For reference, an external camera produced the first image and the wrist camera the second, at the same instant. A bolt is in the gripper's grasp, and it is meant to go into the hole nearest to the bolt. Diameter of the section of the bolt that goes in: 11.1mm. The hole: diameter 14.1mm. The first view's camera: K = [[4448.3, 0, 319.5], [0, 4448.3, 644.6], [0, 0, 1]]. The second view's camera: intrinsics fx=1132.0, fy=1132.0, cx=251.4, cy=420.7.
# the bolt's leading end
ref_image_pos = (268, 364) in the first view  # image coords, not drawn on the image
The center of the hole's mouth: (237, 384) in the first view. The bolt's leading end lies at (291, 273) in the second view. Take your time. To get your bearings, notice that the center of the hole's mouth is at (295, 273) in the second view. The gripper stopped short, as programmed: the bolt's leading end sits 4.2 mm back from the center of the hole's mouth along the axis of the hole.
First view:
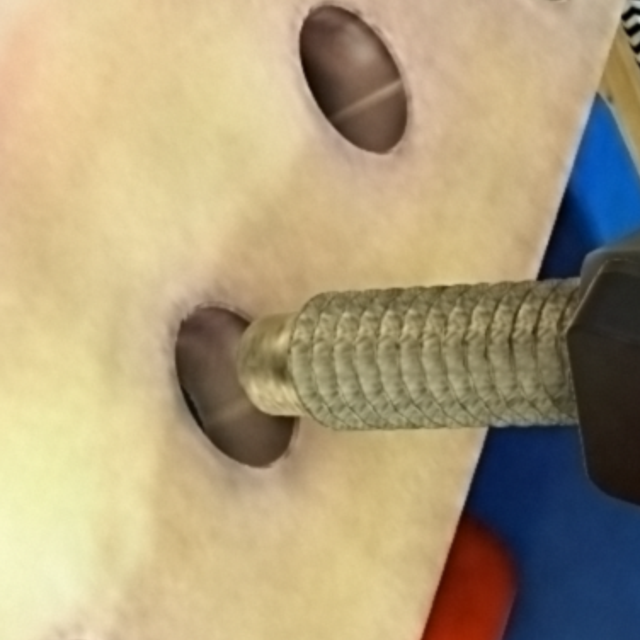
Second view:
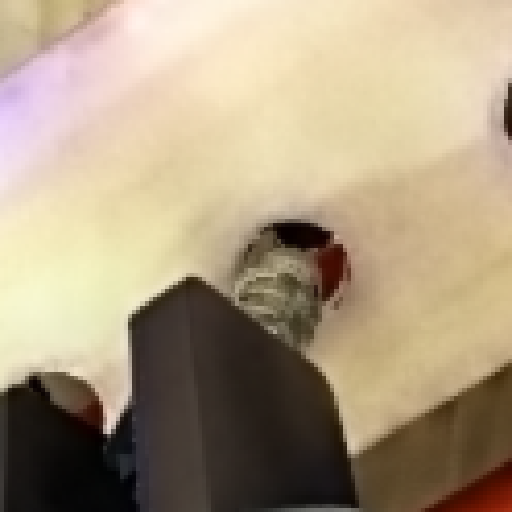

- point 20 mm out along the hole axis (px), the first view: (414, 297)
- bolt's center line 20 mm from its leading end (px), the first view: (444, 356)
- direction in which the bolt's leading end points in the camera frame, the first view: [-0.70, -0.01, 0.71]
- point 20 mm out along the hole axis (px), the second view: (295, 289)
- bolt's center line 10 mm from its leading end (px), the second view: (276, 303)
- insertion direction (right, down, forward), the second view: [0.04, -0.22, 0.97]
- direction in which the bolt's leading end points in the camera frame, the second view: [0.21, -0.49, 0.85]
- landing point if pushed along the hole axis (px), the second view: (291, 270)
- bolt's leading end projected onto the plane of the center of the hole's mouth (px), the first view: (232, 382)
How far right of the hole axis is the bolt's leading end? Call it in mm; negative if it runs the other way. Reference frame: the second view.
-0.6
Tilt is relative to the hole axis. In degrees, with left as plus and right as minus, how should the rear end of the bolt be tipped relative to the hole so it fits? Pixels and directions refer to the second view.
-10.0°
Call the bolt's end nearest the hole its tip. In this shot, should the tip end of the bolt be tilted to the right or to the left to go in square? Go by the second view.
It should be tilted to the left.
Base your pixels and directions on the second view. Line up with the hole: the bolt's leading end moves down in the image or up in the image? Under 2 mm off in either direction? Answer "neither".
neither
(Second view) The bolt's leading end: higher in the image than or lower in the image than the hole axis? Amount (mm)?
0.3 mm higher
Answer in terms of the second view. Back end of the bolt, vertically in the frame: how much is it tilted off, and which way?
16.8°, down
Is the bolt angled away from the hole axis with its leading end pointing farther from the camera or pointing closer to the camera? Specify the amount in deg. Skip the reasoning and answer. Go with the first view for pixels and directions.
11.3° farther
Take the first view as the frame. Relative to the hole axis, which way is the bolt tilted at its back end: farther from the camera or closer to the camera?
closer
